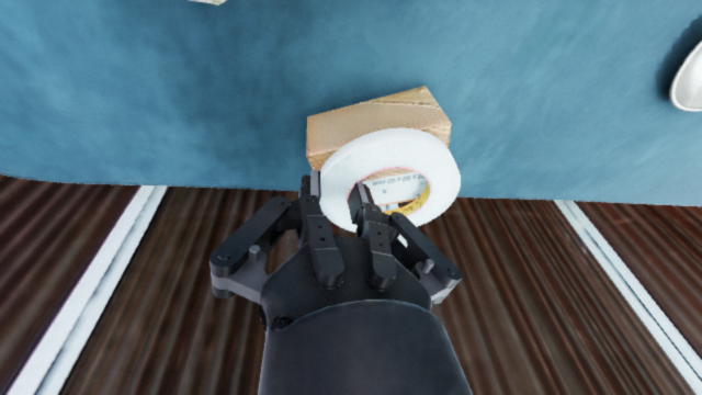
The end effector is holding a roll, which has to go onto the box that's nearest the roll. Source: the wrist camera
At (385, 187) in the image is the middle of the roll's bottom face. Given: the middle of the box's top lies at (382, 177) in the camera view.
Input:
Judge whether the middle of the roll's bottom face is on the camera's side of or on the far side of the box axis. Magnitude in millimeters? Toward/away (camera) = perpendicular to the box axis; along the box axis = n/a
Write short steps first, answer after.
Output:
Leading end at (385, 187), box at (382, 177)
Gap along the axis ≈ 6.4 mm
Pushed straight on, it lands at (384, 182)
Its miss has a component of 4.6 px away from the camera
Scale that way ≈ 0.75 px/mm
Offset = 4.6 / 0.75 = 6.1 mm
Answer: Far side, 6.1 mm
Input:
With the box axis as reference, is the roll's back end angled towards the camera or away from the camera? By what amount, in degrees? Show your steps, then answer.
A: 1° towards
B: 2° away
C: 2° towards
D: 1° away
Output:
If it were straight, the roll would be seen about 50° from end-on
It's seen about 51° from end-on
Its back end leans 51 - 50 = 1° away from the camera, so its leading end points towards the camera
Answer: D
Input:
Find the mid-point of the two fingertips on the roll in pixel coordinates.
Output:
(334, 187)
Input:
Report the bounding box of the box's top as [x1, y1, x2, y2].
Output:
[304, 122, 452, 215]
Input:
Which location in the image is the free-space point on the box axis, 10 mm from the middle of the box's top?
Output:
(384, 186)
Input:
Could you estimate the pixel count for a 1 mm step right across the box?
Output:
1.1
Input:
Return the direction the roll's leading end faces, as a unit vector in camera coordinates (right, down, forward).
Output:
[-0.04, -0.79, 0.61]
